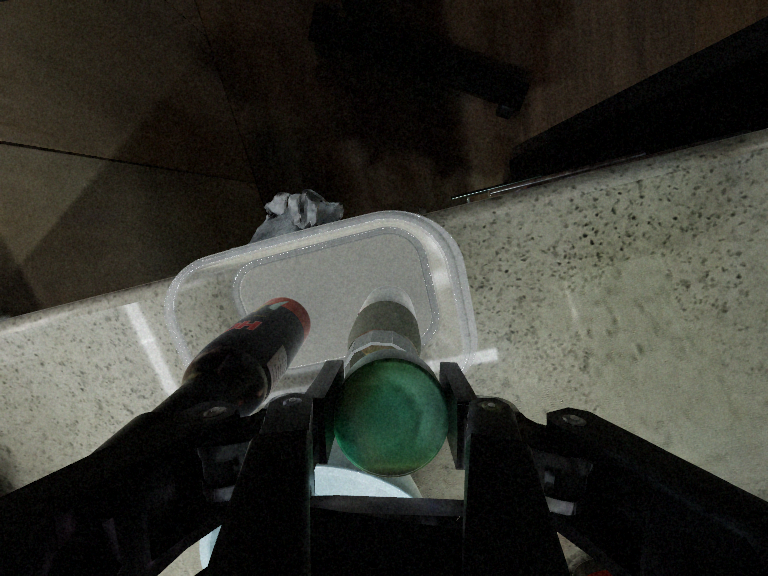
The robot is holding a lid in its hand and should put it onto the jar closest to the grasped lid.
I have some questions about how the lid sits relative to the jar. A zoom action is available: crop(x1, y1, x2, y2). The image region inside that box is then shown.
crop(290, 320, 460, 490)
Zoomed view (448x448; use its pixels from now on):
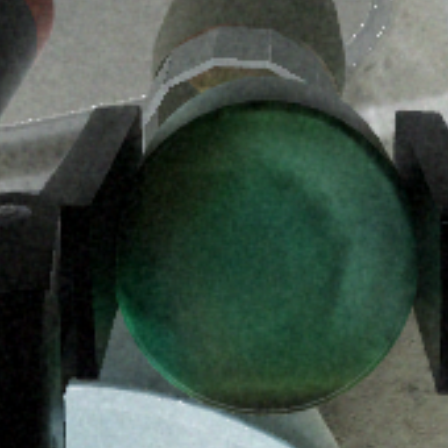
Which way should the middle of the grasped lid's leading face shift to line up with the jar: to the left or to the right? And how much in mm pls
Left, 4.6 mm
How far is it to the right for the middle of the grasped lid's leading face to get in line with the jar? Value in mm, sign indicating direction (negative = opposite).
-4.6
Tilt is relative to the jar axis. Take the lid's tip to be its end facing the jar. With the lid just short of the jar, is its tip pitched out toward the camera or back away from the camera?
Back away from the camera
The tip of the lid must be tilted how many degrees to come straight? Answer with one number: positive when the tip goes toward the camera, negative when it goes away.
+15.5°
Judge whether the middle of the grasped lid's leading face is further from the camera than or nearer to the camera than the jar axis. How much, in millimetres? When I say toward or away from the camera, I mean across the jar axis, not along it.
Nearer, 0.6 mm
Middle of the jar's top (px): [239, 154]
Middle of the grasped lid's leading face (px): [263, 213]
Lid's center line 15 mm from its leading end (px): [263, 255]
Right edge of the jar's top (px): [345, 161]
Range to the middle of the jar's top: 14.3 cm
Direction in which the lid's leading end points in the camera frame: [0.03, 0.00, 1.00]
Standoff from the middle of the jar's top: 16.7 mm
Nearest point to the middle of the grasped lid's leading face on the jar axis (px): [233, 214]
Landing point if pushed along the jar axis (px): [266, 152]
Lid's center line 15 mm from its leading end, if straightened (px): [261, 283]
